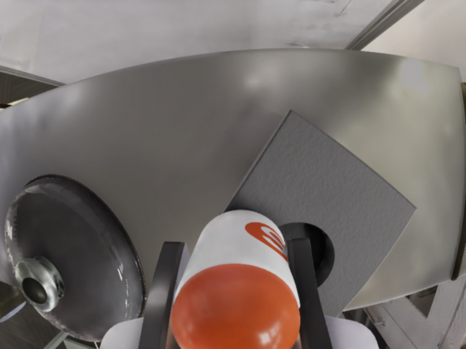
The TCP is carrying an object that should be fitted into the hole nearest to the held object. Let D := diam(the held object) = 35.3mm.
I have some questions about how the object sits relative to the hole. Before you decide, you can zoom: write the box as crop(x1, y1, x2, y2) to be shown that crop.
crop(90, 59, 380, 349)
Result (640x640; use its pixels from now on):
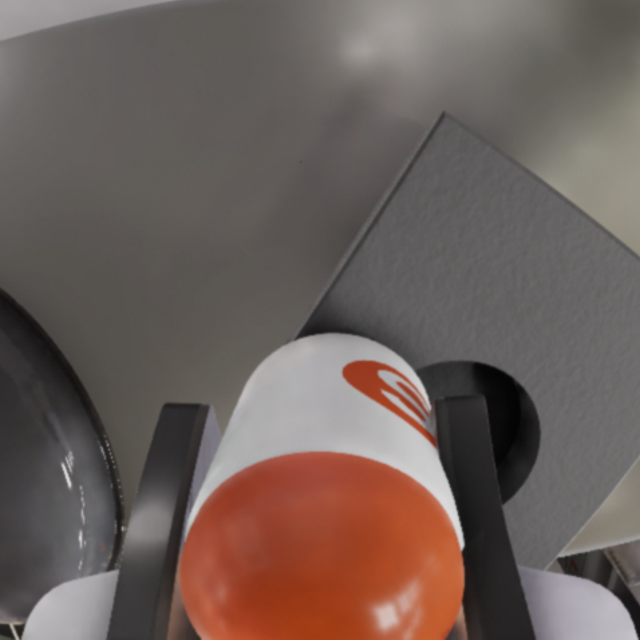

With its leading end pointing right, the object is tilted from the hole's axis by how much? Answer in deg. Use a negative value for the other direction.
0

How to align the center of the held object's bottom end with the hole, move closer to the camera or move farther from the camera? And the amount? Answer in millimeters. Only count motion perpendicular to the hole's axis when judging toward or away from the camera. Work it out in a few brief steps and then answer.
Leading end at (334, 423), hole at (450, 450)
Gap along the axis ≈ 1.0 mm
Pushed straight in, it lands at (334, 421)
Its miss has a component of 51.2 px closer to the camera
Scale that way ≈ 4.71 px/mm
Offset = 51.2 / 4.71 = 10.9 mm
So: farther, 10.9 mm
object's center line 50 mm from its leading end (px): (320, 597)
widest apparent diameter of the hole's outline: 189 px
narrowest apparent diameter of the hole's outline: 161 px
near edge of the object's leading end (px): (314, 333)
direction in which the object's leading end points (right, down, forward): [0.06, -0.05, 1.00]
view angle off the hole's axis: 29 degrees
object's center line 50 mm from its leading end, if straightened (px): (321, 612)
